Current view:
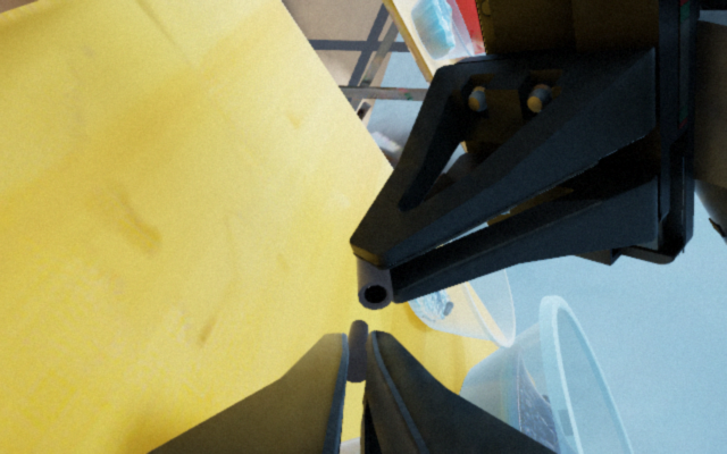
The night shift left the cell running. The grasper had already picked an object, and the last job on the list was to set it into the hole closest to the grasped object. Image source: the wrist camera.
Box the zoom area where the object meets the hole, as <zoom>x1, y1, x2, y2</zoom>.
<zoom>280, 250, 450, 420</zoom>
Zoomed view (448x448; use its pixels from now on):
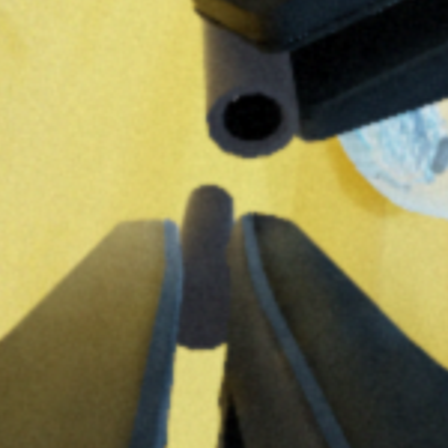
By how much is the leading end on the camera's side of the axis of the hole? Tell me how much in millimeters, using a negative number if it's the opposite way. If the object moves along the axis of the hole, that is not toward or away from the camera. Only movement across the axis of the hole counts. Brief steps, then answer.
Leading end at [210, 205], hole at [253, 122]
Gap along the axis ≈ 1.4 mm
Pushed straight in, it lands at [209, 195]
Its miss has a component of 70.9 px further from the camera
Scale that way ≈ 8.55 px/mm
Offset = 70.9 / 8.55 = 8.3 mm
Answer: -8.3
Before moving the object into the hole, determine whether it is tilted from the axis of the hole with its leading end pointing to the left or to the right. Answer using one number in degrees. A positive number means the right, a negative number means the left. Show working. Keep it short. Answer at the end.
Leading end at [210, 205]
10 mm back along its center line: [203, 271]
If it were straight, that would be at [211, 285]
The difference has a component of 7.4 px to the left
At about 11.79 px/mm, that's 7.4 / 11.79 = 0.6 mm
Its tail end leans asin(0.6 / 10) = 3° that way, so its leading end points to the right
Answer: 3
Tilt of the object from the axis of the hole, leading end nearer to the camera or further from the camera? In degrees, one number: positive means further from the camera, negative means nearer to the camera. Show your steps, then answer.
If it were straight, the object would be seen about 42° from end-on
It's seen about 33° from end-on
Its tail end leans 42 - 33 = 9° nearer to the camera, so its leading end points further from the camera
Answer: 9
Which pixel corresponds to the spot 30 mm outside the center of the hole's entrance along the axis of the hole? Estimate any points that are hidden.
[274, 396]
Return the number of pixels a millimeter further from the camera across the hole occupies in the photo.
8.9
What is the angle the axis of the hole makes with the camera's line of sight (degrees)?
38
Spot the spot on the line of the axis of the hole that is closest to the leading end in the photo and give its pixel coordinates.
[253, 131]
